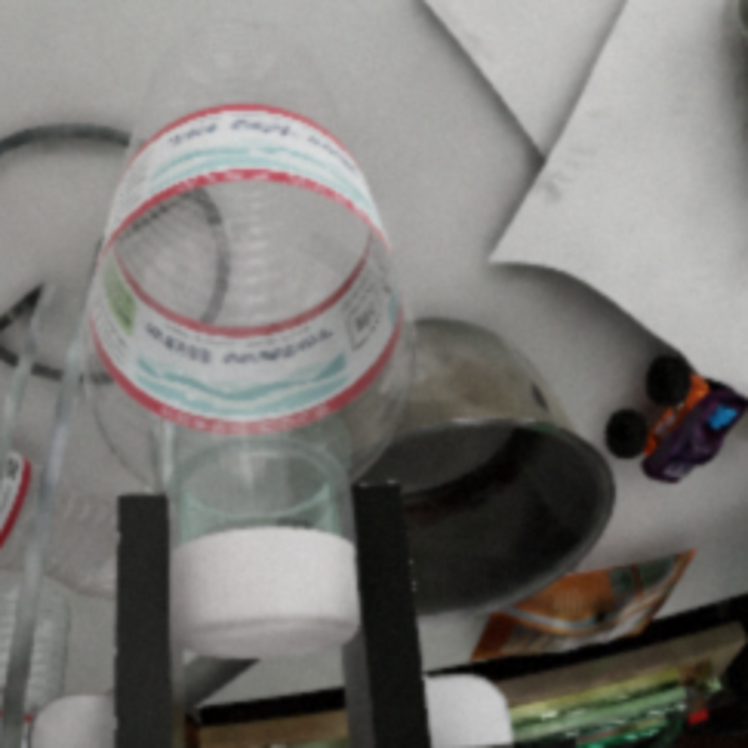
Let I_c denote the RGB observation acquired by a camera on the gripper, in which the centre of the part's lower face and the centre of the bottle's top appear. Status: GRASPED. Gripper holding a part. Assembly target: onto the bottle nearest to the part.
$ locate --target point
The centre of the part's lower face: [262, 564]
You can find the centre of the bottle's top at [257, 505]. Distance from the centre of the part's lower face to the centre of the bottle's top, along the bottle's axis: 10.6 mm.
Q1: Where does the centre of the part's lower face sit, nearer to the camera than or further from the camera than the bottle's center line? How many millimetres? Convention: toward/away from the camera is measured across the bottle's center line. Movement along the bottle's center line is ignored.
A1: Further, 0.1 mm
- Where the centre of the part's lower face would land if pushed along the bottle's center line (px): [258, 505]
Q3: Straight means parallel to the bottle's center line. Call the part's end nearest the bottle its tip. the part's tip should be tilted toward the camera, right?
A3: no
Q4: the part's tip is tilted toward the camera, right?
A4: yes
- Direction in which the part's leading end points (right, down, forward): [-0.07, -0.88, 0.47]
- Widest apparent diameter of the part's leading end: 194 px
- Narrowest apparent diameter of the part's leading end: 64 px
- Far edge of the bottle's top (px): [260, 558]
